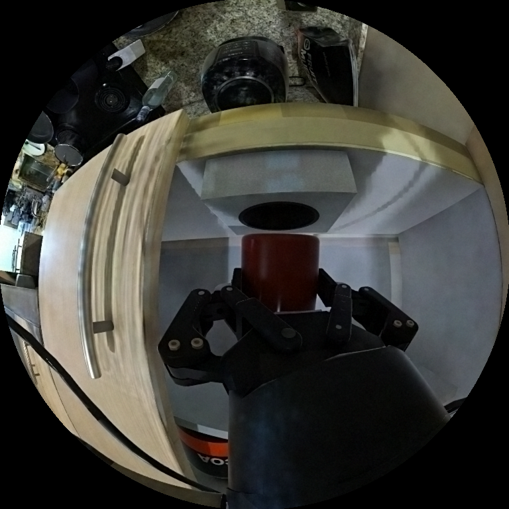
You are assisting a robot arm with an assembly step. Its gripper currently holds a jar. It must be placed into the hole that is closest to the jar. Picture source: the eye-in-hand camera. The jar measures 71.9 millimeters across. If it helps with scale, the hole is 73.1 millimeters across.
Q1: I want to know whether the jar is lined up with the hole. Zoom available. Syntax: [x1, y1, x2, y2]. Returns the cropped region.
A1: [210, 200, 400, 390]
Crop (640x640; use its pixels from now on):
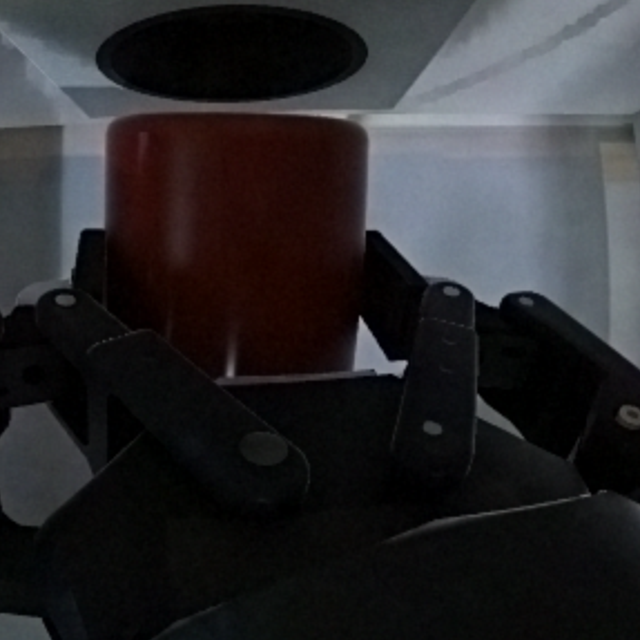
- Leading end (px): (237, 118)
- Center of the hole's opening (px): (232, 64)
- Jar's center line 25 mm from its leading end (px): (235, 210)
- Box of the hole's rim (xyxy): [110, 12, 353, 99]
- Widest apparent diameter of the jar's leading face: 251 px
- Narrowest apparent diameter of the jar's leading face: 13 px
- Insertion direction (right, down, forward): [0.00, -0.99, 0.16]
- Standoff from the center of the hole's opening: 20.1 mm
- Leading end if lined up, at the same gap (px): (234, 128)
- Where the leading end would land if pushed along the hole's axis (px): (235, 50)
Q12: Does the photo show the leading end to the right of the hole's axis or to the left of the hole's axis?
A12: Right
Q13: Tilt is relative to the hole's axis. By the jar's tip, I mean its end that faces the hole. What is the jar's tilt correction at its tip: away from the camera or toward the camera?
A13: The tip needs 12.4° away from the camera.
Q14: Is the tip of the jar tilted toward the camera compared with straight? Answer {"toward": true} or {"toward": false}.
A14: {"toward": true}
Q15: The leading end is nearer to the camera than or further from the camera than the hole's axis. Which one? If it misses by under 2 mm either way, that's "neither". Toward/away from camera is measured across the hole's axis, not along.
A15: Nearer
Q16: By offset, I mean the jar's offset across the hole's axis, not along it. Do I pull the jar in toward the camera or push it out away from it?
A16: Push it out away from the camera, 11.4 mm.
